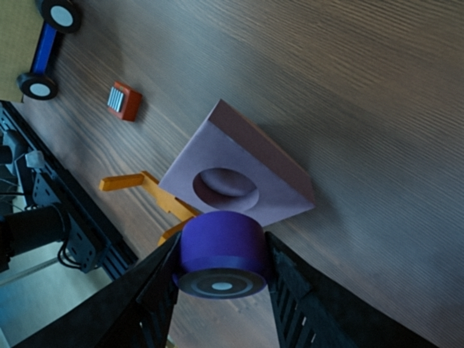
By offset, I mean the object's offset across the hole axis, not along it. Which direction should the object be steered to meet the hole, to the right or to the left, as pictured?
It should be steered to the left.
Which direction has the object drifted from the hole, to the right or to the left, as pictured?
It has drifted to the right.
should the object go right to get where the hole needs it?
no
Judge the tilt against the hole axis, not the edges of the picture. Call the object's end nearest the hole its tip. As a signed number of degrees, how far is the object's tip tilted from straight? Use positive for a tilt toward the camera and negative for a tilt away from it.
-8°
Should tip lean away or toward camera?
toward
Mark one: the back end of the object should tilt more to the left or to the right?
left
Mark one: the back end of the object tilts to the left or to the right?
right
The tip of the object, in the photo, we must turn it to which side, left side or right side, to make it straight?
right
